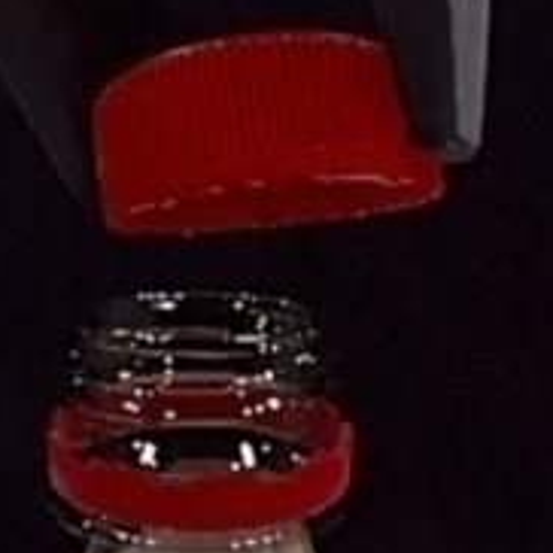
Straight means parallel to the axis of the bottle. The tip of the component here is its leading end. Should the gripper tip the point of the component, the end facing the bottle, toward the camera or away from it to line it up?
Away from it

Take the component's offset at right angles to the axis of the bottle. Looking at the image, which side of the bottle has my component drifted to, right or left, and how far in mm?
Right, 6.6 mm

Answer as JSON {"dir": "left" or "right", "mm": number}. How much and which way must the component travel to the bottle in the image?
{"dir": "left", "mm": 6.6}

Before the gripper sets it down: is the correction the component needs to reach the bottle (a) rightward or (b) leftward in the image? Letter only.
b

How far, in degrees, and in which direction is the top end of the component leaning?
8° to the left

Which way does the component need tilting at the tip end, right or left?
Left
